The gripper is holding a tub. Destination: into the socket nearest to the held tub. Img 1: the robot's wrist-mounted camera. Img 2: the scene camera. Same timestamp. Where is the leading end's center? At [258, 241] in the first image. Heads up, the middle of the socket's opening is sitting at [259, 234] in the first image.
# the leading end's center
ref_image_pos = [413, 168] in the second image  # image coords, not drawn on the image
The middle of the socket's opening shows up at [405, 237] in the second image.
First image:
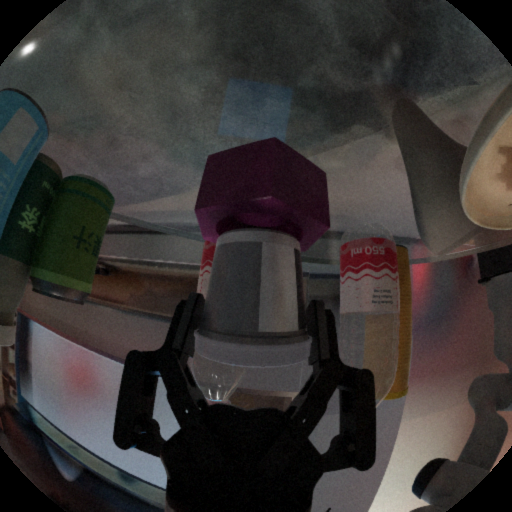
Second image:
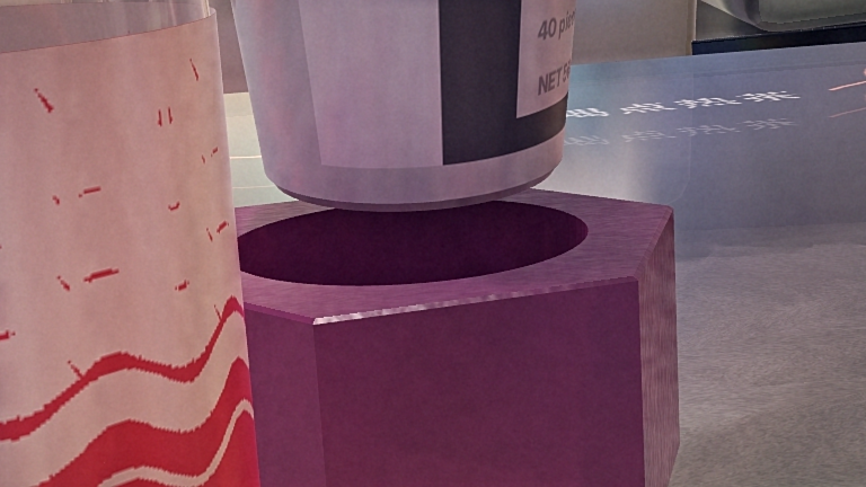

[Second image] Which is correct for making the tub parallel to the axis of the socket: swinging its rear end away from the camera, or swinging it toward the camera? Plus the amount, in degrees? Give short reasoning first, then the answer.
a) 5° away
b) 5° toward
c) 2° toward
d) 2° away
If it were straight, the tub would be seen about 79° from end-on
It's seen about 74° from end-on
Its rear end leans 79 - 74 = 5° toward the camera, so its leading end points away from the camera
Answer: a
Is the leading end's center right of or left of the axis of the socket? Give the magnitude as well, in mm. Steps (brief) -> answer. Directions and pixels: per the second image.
Leading end at [413, 168], socket at [405, 237]
Gap along the axis ≈ 9.7 mm
Pushed straight in, it lands at [417, 222]
Its miss has a component of 12.5 px right
Scale that way ≈ 5.81 px/mm
Offset = 12.5 / 5.81 = 2.2 mm
Answer: right, 2.2 mm
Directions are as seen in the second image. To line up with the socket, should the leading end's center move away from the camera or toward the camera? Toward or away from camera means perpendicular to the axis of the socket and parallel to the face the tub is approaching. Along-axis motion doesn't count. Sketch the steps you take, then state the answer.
The second image: leading end at [413, 168], socket at [405, 237]
The first image: leading end at [258, 241], socket at [259, 234]
Let g be the gap along the axis, d the offset away from the second image's camera, and s the offset to the right in the second image
s ≈ 2.2 mm
In the second image it looks 12.0 mm out along the axis: 0.97 g + 0.23 d = 12.0
In the first image it looks 4.4 mm out along the axis: 0.92 g - 0.38 d - 0.07 s = 4.4
Solving: g = 9.7 mm, d = 11.4 mm
Answer: toward
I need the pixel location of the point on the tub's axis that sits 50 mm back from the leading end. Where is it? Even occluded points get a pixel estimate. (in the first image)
[254, 321]
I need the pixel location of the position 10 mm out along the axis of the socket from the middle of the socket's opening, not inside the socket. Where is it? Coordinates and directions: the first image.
[258, 247]
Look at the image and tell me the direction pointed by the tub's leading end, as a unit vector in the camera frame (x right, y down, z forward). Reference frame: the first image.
[0.06, -0.98, 0.21]
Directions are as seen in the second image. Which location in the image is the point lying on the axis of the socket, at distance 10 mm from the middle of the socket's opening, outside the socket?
[402, 179]
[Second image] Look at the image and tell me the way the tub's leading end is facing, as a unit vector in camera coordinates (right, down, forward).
[0.05, 0.94, 0.32]
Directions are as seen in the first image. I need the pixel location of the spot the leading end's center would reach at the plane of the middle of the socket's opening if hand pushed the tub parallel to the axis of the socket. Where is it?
[259, 227]
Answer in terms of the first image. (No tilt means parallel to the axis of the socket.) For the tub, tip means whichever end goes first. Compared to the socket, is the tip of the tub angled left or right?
Left.
